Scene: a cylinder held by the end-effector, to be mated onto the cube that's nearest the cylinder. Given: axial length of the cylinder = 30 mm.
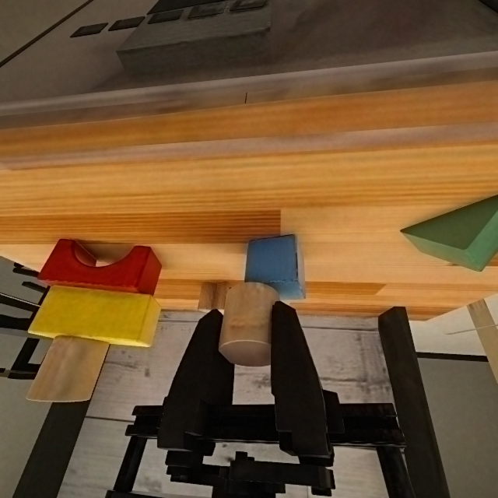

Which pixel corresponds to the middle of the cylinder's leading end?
[253, 298]
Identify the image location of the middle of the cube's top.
[276, 292]
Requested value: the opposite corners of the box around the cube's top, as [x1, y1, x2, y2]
[242, 280, 306, 301]
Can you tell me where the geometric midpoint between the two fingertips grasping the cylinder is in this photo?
[252, 318]
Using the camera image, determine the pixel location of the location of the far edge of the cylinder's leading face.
[253, 312]
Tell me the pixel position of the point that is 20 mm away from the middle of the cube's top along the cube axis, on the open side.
[276, 329]
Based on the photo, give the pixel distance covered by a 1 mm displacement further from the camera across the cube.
0.6
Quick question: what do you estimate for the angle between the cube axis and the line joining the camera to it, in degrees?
71°
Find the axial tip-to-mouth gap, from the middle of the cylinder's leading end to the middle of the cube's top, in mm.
4.9 mm
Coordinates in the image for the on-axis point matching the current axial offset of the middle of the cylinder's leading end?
[276, 300]
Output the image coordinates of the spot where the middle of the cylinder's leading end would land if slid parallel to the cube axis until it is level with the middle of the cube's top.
[253, 289]
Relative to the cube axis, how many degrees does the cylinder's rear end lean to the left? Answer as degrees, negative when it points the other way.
-1
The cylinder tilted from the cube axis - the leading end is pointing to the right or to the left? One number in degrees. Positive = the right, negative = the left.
-1
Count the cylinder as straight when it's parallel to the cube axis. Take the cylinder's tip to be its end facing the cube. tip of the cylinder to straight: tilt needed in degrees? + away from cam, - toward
-17°
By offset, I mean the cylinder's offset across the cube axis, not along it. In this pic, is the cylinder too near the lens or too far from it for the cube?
Too near
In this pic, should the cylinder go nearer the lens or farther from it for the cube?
Farther
